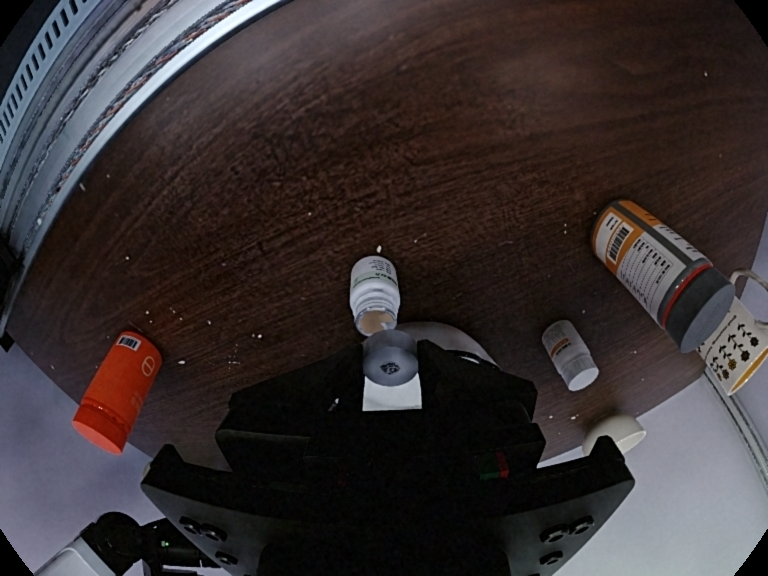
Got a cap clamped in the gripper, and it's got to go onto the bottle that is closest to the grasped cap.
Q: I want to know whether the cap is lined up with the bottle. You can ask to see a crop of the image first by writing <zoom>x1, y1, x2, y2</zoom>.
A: <zoom>320, 280, 460, 420</zoom>
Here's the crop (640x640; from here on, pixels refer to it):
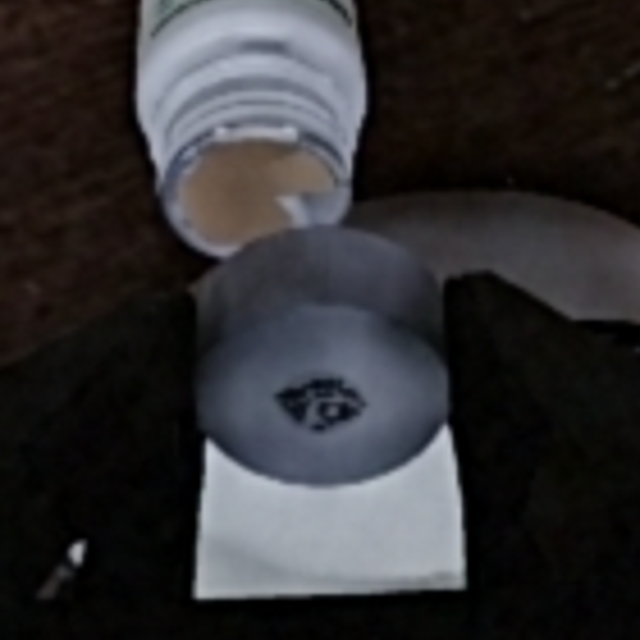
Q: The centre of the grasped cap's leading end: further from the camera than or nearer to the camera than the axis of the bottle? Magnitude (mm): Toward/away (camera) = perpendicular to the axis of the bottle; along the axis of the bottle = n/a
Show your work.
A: Leading end at [322, 323], bottle at [256, 198]
Gap along the axis ≈ 25.2 mm
Pushed straight on, it lands at [306, 160]
Its miss has a component of 34.1 px nearer to the camera
Scale that way ≈ 6.36 px/mm
Offset = 34.1 / 6.36 = 5.4 mm
Answer: nearer, 5.4 mm
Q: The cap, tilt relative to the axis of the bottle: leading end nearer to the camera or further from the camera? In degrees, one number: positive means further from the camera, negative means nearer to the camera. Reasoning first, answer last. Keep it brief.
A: If it were straight, the cap would be seen about 48° from end-on
It's seen about 41° from end-on
Its back end leans 48 - 41 = 7° nearer to the camera, so its leading end points further from the camera
Answer: +7
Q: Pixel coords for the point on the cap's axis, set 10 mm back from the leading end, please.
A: [321, 390]
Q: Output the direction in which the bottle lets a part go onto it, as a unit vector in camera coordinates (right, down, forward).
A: [-0.05, -0.59, 0.80]
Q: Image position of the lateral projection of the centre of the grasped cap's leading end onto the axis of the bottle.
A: [265, 361]
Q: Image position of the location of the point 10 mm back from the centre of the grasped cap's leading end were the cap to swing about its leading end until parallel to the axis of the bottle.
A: [329, 398]
